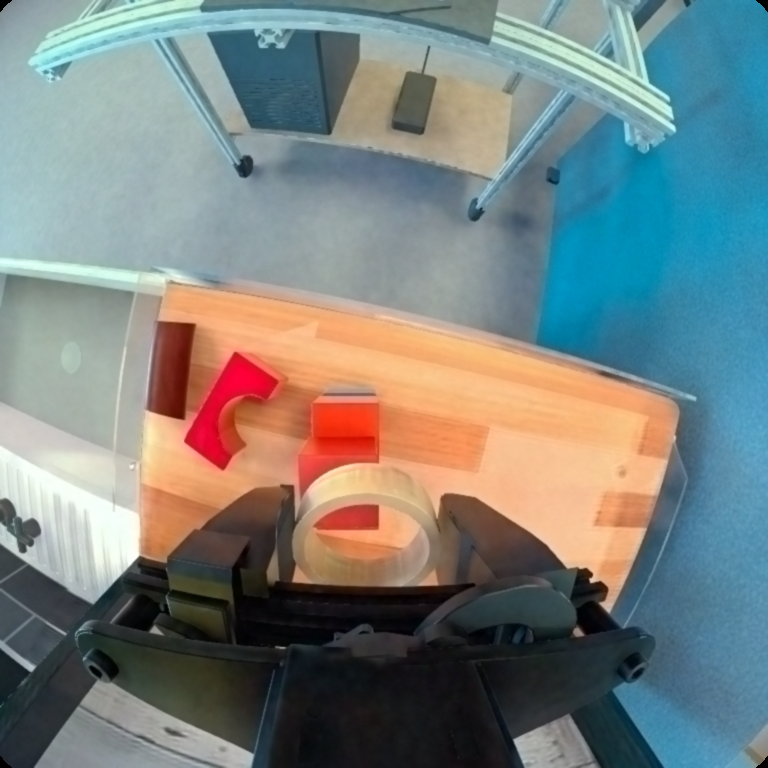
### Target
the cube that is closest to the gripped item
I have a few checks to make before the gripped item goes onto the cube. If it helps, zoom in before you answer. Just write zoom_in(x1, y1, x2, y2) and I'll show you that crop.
zoom_in(230, 380, 500, 650)
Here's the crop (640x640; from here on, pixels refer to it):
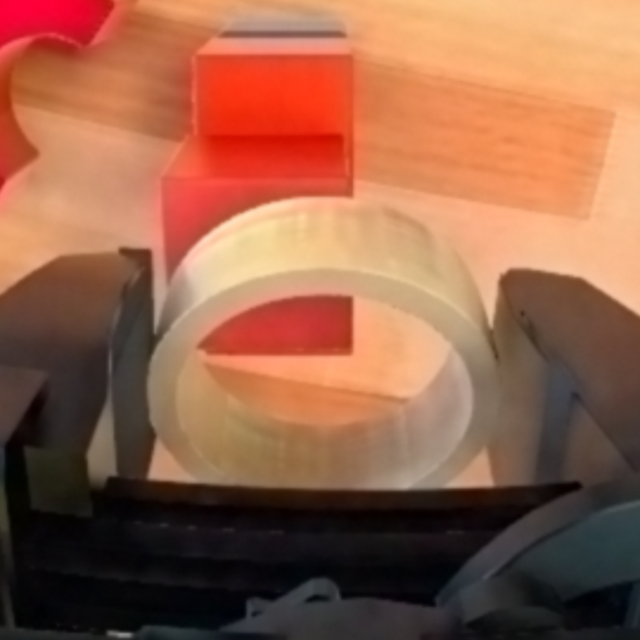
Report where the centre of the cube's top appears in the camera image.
(256, 268)
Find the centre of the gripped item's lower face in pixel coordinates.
(323, 332)
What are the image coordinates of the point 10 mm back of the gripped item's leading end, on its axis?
(324, 384)
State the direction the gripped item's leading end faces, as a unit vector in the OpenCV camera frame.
[-0.05, -0.30, 0.95]
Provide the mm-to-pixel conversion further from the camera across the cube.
6.0
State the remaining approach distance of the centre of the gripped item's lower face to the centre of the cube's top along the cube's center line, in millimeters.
24.8 mm
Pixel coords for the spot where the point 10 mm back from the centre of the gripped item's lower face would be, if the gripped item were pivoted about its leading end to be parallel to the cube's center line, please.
(324, 367)
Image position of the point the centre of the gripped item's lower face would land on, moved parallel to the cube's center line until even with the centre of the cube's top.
(321, 266)
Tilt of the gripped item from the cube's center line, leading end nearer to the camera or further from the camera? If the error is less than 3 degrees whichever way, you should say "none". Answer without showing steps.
nearer
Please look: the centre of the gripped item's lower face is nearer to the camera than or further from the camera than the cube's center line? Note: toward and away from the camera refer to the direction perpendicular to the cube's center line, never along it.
nearer
